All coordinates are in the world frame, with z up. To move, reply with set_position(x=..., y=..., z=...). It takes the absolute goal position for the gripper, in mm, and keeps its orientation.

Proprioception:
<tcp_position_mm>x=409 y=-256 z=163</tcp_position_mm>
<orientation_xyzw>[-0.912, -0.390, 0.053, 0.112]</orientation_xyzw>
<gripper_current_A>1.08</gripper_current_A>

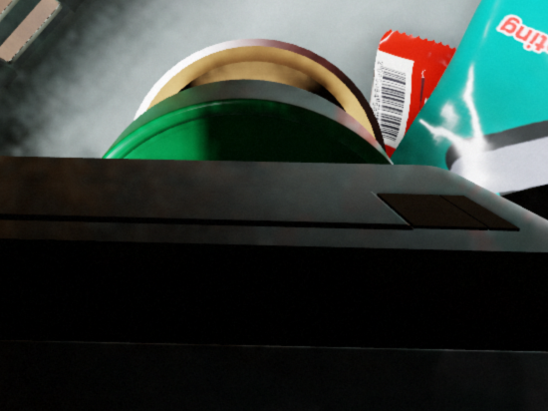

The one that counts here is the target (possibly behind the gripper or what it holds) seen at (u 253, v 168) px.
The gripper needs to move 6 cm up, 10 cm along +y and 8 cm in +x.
set_position(x=489, y=-156, z=223)
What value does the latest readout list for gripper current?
1.08 A
